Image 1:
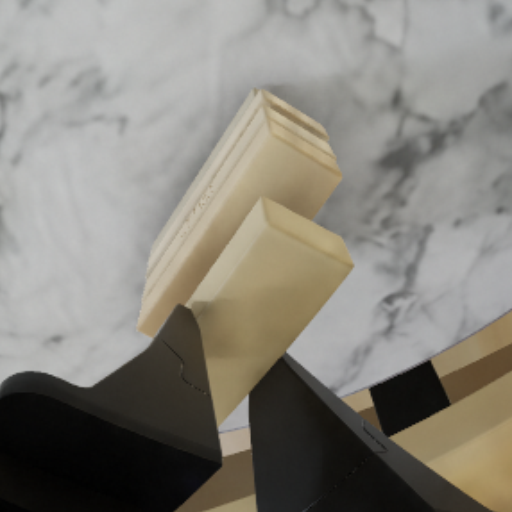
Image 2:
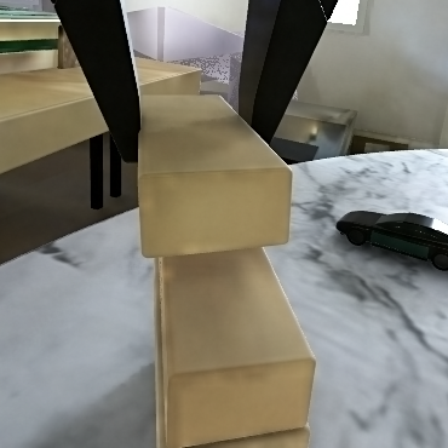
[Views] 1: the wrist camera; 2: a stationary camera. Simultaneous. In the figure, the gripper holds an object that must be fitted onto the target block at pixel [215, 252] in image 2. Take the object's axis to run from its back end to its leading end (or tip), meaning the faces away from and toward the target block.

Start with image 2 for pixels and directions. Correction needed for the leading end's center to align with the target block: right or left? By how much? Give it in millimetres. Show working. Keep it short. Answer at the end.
Leading end at (194, 178), target block at (215, 252)
Gap along the axis ≈ 13.3 mm
Pushed straight on, it lands at (192, 228)
Its miss has a component of 24.2 px left
Scale that way ≈ 4.29 px/mm
Offset = 24.2 / 4.29 = 5.6 mm
=> right, 5.6 mm
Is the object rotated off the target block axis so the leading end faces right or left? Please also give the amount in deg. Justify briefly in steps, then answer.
Leading end at (194, 178)
10 mm back along its center line: (194, 137)
If it were straight, that would be at (196, 138)
The difference has a component of 2.3 px left
At about 4.38 px/mm, that's 2.3 / 4.38 = 0.5 mm
Its back end leans asin(0.5 / 10) = 3° that way, so its leading end points right
=> right, 3 deg
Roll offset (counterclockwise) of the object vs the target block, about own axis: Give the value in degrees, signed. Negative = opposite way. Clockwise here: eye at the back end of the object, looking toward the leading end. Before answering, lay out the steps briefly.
Across its leading end, its midline runs from (141, 181) to (245, 175)
Matched to the target block, that would run from (141, 181) to (245, 176)
So it's rolled about 1° counterclockwise
=> 1
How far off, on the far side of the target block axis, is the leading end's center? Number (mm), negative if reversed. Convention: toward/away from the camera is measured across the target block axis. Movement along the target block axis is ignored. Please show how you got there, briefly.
Image 2: leading end at (194, 178), target block at (215, 252)
Image 1: leading end at (223, 324), target block at (233, 260)
Let g be the gap along the axis, d the offset away from image 2's camera, and s the offset to the right in image 2
s ≈ -5.6 mm
In image 2 it looks 17.1 mm out along the axis: 0.88 g + 0.48 d + 0.01 s = 17.1
In image 1 it looks -3.3 mm across the axis (right is positive): -0.66 d - 0.75 s = -3.3
Solving: g = 13.3 mm, d = 11.4 mm
=> 11.4
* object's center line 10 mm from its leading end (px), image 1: (224, 348)
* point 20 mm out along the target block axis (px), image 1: (235, 299)
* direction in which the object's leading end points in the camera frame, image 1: [-0.03, -0.30, 0.95]
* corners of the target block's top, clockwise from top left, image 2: (157, 191), (239, 191), (320, 360), (166, 380)
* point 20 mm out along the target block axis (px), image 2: (220, 168)
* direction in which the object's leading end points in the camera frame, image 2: [-0.05, 0.96, 0.28]
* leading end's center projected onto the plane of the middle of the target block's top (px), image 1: (223, 298)
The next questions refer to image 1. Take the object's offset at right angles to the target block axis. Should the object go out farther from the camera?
No
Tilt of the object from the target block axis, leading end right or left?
left
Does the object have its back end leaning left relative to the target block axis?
no
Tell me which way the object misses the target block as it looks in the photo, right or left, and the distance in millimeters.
Left, 3.0 millimeters
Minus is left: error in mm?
-3.0 mm
